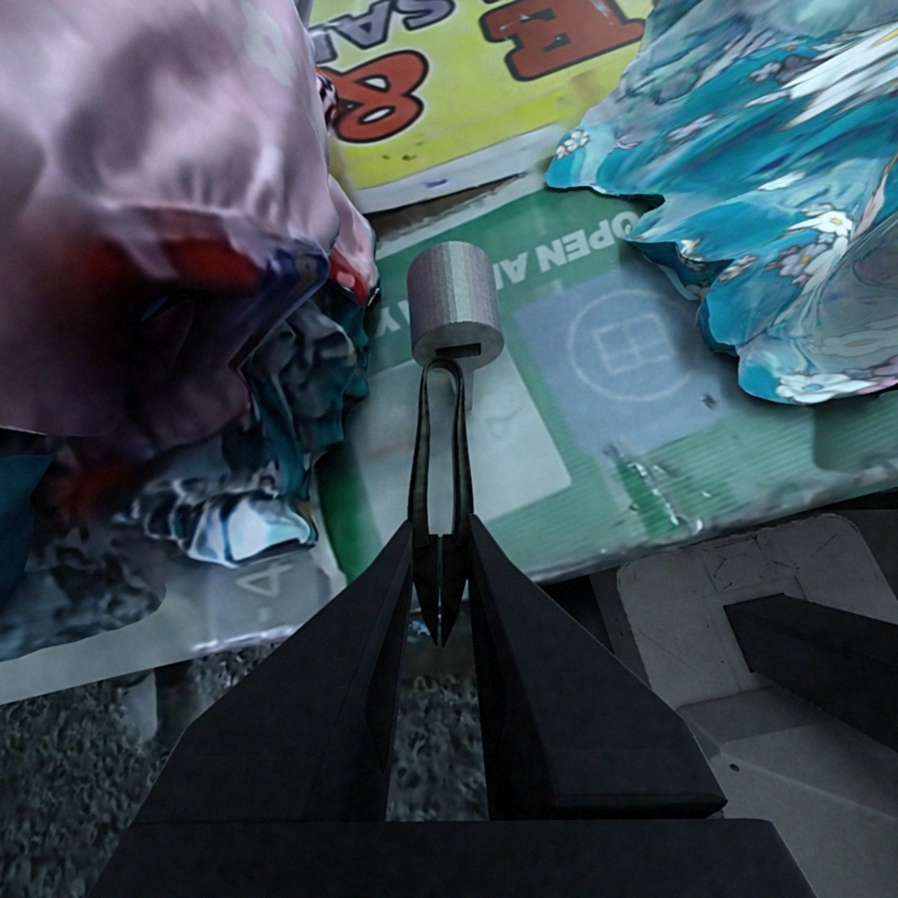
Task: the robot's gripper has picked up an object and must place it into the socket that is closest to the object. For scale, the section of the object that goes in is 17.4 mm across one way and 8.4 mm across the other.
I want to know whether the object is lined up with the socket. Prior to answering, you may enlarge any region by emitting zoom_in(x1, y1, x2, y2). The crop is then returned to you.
zoom_in(340, 340, 520, 520)
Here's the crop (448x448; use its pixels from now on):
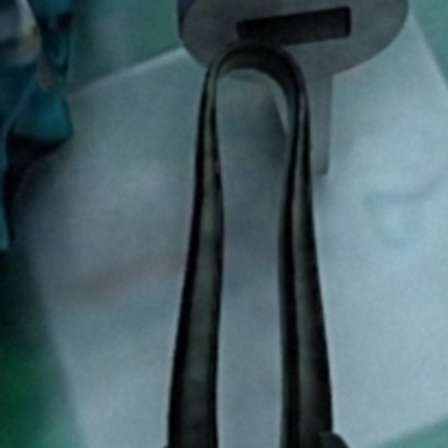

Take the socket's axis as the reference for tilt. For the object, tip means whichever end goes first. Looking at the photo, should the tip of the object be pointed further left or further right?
It should be pointed further left.

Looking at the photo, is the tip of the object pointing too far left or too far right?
It's pointing too far right.

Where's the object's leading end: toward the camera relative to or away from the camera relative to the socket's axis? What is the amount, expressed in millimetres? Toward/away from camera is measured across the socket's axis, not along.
1.5 mm away

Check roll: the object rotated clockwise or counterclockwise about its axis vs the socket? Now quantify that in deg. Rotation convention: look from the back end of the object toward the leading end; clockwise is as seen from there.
17 degrees clockwise

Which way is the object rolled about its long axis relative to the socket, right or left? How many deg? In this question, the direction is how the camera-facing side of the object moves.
17 degrees right

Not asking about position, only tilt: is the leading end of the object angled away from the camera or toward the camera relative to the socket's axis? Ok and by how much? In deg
0 degrees

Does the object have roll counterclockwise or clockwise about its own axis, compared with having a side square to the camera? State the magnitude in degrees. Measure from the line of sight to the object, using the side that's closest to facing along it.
9 degrees clockwise
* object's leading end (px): (253, 50)
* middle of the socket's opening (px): (294, 29)
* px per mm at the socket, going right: 6.1
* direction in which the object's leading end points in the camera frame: [0.00, -0.97, 0.23]
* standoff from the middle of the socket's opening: 1.9 mm
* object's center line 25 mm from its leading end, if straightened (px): (267, 193)
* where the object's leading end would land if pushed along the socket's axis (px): (252, 39)
